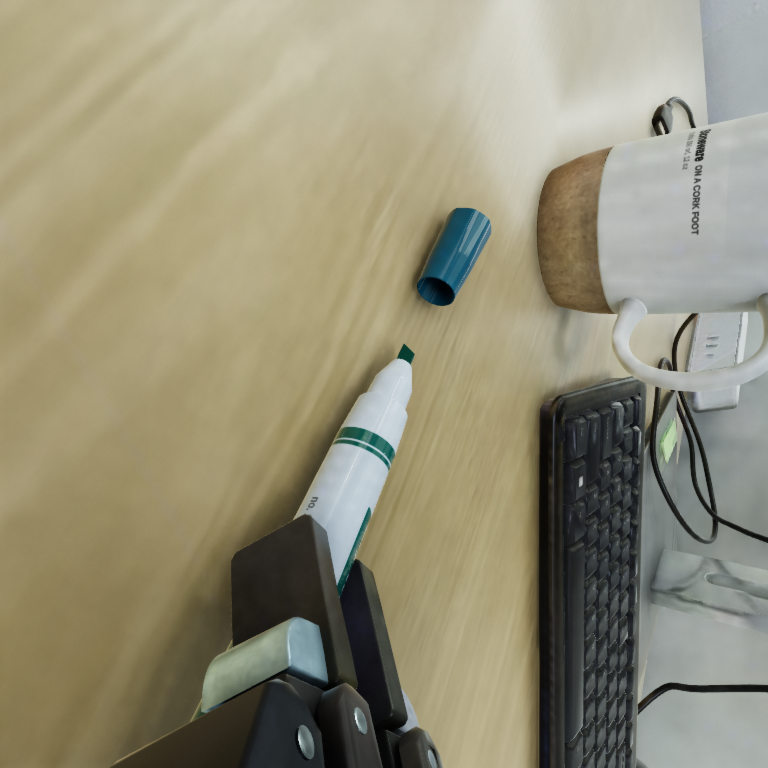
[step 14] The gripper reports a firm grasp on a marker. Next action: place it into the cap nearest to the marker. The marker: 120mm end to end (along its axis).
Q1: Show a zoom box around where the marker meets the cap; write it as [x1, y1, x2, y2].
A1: [330, 250, 520, 440]
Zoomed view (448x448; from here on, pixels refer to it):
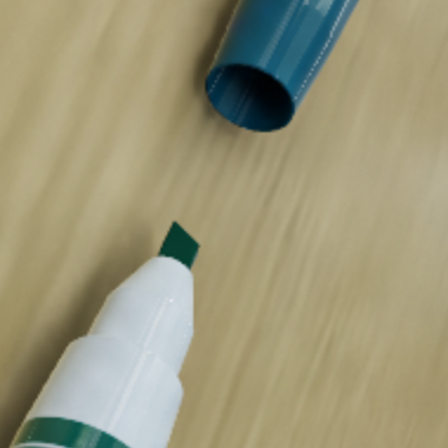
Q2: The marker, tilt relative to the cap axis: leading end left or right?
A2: Left
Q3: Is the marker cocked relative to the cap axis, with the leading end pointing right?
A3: No
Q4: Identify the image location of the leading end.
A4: (182, 228)
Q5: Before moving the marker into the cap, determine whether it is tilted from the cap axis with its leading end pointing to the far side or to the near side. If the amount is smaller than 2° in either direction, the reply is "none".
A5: Far side
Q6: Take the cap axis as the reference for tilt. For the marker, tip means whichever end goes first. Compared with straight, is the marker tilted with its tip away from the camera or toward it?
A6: It's tilted with its tip away from the camera.
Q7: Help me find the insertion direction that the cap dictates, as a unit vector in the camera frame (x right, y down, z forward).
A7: [0.40, -0.78, 0.48]
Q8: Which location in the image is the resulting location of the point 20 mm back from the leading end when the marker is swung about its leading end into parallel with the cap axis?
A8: (122, 347)
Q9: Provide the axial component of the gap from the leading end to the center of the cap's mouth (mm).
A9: 25.6
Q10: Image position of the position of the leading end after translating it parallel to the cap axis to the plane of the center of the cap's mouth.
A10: (249, 95)
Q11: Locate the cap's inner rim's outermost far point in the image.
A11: (236, 123)
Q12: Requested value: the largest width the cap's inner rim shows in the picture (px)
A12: 90
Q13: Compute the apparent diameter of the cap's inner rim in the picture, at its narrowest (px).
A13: 59
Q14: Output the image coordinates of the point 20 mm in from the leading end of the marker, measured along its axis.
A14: (129, 343)
